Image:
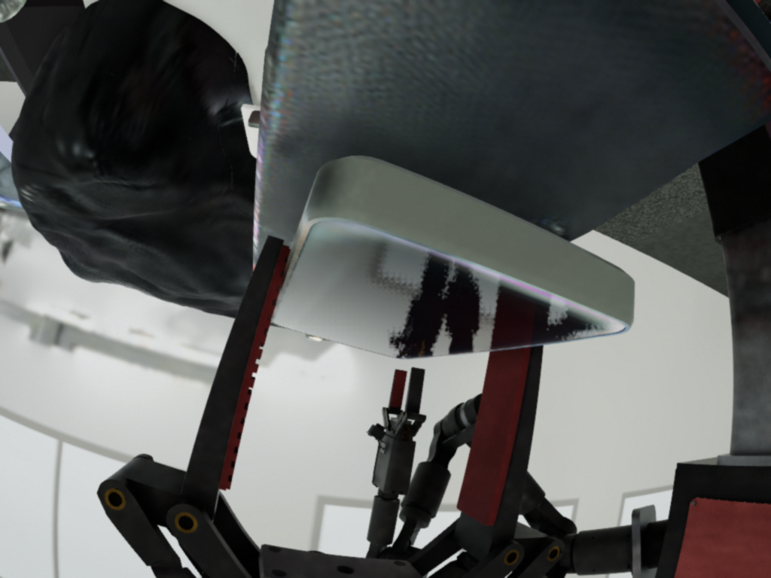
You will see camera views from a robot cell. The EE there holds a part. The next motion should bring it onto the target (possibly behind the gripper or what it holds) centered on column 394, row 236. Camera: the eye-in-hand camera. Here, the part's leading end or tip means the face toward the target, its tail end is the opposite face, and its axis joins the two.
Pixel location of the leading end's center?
(391, 292)
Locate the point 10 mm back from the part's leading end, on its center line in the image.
(385, 318)
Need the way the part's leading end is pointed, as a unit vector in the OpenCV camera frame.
[0.22, -0.94, 0.27]
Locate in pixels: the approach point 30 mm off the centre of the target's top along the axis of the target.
(384, 304)
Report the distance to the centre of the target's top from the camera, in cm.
16.9 cm
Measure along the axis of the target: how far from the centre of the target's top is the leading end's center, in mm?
28 mm
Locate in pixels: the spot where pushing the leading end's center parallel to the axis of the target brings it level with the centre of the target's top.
(401, 225)
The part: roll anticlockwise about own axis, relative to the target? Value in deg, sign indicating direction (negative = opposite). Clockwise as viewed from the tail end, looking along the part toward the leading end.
-1
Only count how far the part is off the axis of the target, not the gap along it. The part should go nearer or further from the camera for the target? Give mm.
Further, 12 mm.
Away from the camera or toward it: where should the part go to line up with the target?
Away from it
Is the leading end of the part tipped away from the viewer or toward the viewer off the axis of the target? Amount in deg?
1° toward
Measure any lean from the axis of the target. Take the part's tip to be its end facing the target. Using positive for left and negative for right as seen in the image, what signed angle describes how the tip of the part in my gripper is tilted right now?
-4°
